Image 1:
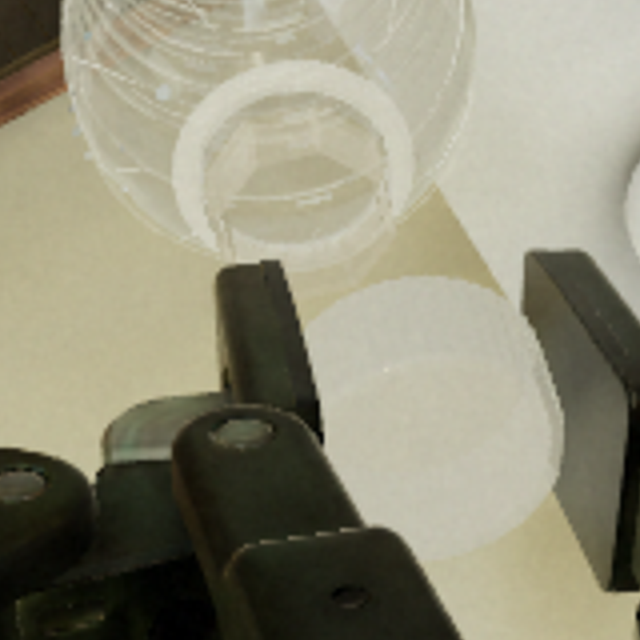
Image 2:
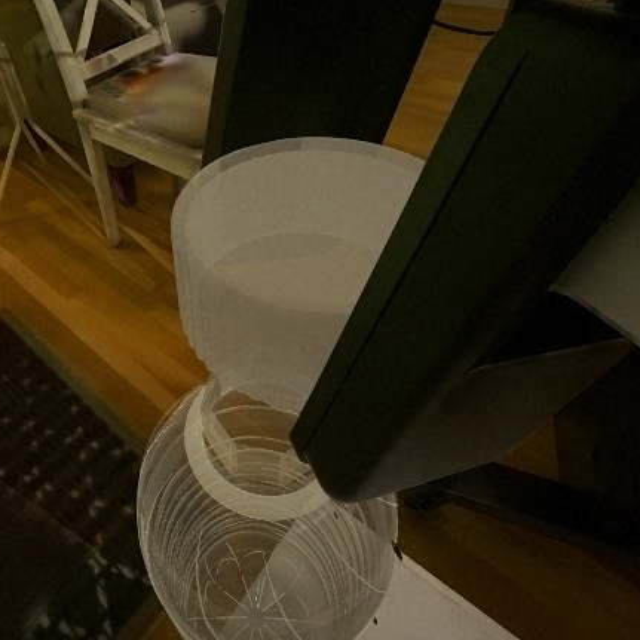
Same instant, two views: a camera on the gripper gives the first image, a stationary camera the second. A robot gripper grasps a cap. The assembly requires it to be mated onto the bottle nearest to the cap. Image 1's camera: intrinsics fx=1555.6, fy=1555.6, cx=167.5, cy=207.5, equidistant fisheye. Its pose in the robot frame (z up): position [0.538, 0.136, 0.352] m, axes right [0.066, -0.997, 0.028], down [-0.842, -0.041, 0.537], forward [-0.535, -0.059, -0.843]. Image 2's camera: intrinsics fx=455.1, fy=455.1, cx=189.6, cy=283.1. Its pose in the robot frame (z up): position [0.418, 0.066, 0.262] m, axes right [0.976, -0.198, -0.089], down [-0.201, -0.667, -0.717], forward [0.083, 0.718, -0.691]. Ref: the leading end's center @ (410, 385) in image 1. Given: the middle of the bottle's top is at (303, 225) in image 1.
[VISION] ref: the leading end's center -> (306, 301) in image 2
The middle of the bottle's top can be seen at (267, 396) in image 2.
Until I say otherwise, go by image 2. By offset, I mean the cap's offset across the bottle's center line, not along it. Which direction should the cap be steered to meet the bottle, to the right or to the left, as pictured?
It should be steered to the left.
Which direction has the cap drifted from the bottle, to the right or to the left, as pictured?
It has drifted to the right.
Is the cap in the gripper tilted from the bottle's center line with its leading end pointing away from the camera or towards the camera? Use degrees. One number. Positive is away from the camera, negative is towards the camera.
0
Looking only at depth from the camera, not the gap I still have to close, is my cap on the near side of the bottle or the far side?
It's on the near side.
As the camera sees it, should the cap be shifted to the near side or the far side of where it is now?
the far side
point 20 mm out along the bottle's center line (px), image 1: (321, 321)
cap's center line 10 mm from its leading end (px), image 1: (425, 445)
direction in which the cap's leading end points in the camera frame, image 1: [-0.03, -0.53, 0.85]
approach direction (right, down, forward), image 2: [0.09, 0.72, 0.69]
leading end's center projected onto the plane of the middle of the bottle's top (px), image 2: (289, 438)
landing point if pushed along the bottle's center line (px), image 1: (370, 221)
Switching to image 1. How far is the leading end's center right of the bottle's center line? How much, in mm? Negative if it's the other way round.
8.2
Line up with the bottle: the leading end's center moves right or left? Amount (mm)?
left, 8.2 mm
